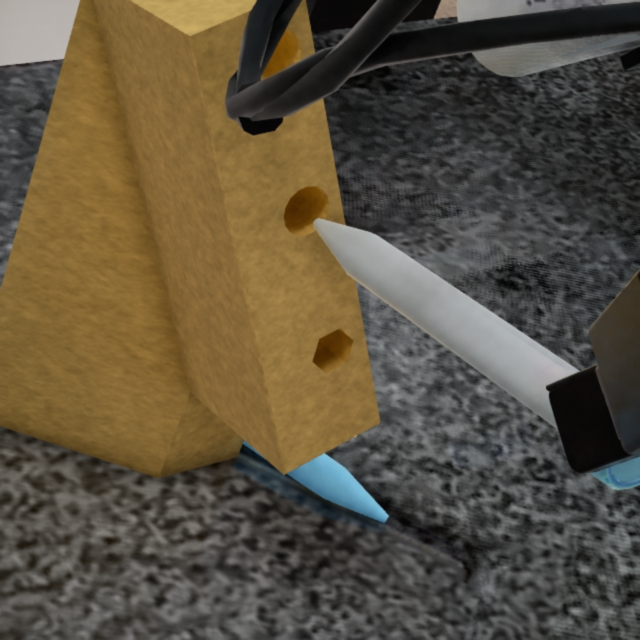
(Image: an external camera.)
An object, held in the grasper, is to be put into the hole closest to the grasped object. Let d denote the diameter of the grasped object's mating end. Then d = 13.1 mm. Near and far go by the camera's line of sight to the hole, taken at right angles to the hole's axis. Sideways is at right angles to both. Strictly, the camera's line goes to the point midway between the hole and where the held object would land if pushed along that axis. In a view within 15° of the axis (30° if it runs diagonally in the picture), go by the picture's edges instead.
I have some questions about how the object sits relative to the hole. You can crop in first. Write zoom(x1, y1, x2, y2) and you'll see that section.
zoom(260, 150, 450, 340)
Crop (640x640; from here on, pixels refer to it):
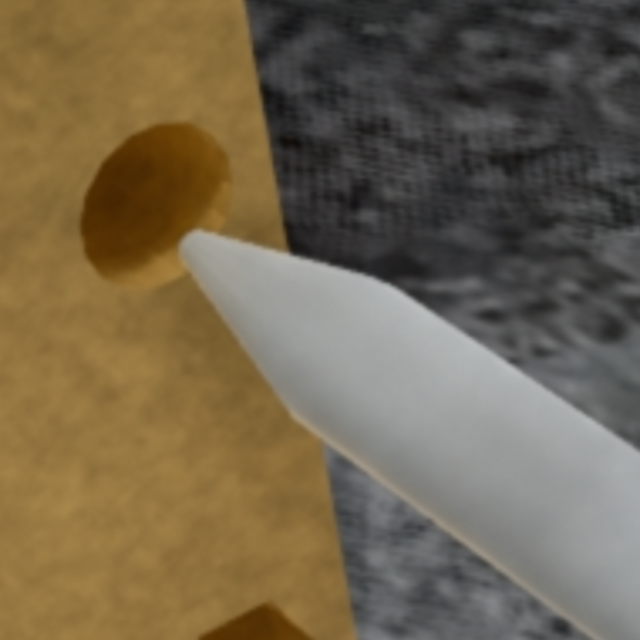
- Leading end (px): (193, 246)
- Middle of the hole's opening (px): (156, 206)
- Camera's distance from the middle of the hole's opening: 51.6 cm
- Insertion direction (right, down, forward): [-0.54, -0.41, 0.74]
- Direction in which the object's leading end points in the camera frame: [-0.55, -0.42, 0.72]
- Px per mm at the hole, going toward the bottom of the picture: 12.1
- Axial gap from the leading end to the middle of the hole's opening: 4.5 mm
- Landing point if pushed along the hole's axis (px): (164, 226)
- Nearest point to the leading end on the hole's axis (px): (186, 226)
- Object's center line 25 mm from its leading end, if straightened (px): (362, 362)
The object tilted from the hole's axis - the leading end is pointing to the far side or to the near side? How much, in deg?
1° to the near side
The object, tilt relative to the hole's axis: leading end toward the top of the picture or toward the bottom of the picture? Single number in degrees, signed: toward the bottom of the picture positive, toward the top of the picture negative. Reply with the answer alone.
-1
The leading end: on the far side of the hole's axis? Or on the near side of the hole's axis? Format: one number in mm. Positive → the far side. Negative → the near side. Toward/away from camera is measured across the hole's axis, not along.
1.9
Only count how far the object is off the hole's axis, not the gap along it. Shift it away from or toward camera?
Toward
